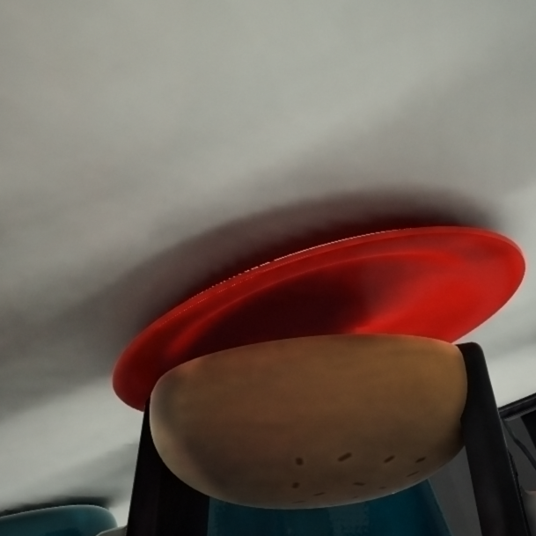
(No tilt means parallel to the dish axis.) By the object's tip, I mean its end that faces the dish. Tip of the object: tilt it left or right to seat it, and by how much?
Left by 12°
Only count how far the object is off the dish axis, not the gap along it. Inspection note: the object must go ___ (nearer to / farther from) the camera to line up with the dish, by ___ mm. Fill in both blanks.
Farther from, 8.1 mm
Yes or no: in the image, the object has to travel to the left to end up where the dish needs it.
No
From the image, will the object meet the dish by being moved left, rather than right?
No
